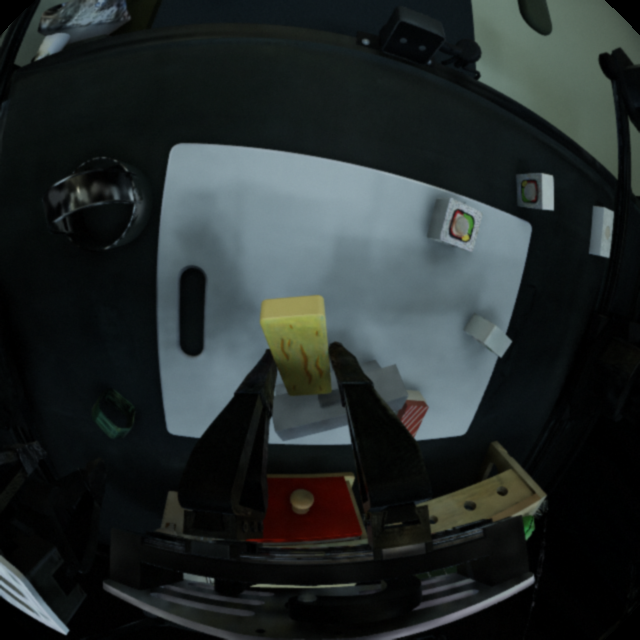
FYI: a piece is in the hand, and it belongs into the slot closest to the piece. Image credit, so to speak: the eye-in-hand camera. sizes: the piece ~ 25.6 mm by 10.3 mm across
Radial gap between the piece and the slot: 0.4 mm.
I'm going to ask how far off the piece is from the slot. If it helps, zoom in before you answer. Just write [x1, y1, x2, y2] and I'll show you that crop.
[220, 260, 420, 460]
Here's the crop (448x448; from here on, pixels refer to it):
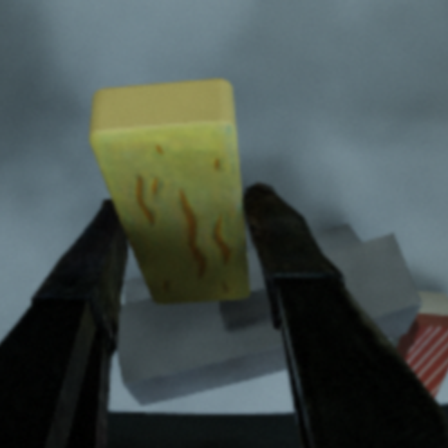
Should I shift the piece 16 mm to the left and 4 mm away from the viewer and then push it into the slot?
Not yet. That move goes the wrong way. Twist the piece 11° anticlockwise, as seen from its tail end. Shift the piece 16 mm to the right and 4 mm away from the viewer. Then push it straight in.
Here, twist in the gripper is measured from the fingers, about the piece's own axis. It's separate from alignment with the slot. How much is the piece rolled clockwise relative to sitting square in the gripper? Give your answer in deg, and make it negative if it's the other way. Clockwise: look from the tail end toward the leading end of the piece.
-1
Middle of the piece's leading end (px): [201, 285]
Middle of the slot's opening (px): [262, 305]
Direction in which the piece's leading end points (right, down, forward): [0.07, 0.60, 0.80]
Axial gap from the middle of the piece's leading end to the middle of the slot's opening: 32 mm
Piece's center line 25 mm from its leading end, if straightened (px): [190, 243]
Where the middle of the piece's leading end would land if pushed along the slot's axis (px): [212, 325]
